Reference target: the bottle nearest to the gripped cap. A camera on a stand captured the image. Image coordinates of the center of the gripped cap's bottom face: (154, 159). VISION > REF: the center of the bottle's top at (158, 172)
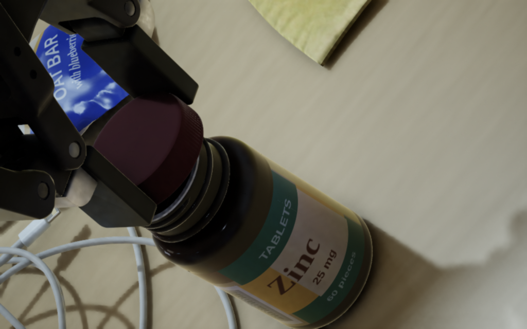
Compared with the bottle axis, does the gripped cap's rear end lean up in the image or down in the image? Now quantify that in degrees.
7° up

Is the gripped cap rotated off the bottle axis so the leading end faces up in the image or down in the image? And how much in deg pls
7° down

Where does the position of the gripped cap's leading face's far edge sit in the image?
(124, 142)

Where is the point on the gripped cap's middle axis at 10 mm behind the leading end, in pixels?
(134, 143)

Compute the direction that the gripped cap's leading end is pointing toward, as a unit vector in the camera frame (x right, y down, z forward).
[0.60, 0.52, 0.60]

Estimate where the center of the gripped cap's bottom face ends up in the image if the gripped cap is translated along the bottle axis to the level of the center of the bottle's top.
(163, 165)

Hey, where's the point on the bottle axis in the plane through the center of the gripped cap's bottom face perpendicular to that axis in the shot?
(149, 167)
